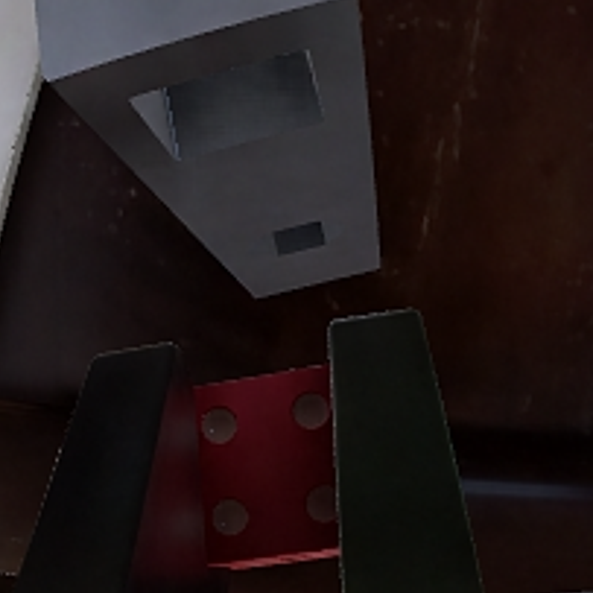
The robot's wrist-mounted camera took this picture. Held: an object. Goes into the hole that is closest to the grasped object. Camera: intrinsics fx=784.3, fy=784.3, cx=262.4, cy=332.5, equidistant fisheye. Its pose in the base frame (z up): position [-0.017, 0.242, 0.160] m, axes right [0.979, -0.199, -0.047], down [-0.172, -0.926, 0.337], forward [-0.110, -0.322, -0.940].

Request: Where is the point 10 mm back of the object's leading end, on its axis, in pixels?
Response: (287, 504)
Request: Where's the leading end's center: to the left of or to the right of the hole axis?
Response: left
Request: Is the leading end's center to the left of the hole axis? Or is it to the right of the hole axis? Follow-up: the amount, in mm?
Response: 2.1 mm left
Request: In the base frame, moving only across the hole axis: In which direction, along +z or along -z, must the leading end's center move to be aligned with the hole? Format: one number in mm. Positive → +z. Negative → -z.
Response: 3.2
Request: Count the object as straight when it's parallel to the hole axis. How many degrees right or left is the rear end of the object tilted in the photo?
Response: 4° left.
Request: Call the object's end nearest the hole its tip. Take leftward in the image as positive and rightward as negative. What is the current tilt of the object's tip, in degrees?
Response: -4°
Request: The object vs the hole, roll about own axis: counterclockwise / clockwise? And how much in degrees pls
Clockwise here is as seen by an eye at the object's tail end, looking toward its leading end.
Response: 1 degree clockwise
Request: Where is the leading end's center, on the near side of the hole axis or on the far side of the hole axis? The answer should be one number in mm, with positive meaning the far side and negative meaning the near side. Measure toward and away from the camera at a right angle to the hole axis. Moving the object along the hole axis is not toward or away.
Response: 3.9
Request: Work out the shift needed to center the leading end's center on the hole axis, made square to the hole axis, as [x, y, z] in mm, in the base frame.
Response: [2.4, 1.9, 3.2]
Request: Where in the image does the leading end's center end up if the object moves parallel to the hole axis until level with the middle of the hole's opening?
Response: (217, 132)
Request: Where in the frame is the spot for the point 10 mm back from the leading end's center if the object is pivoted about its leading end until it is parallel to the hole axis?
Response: (296, 503)
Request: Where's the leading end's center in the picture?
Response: (273, 395)
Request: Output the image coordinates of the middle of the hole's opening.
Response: (234, 110)
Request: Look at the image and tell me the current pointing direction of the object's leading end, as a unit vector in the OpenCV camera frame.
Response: [-0.12, -0.94, 0.33]
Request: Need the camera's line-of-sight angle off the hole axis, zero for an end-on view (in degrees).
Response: 64
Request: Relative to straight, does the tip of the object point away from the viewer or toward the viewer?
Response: away
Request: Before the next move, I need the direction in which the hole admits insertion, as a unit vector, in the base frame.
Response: [-0.06, 0.88, -0.47]
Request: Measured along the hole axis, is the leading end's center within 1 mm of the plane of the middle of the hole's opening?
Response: no
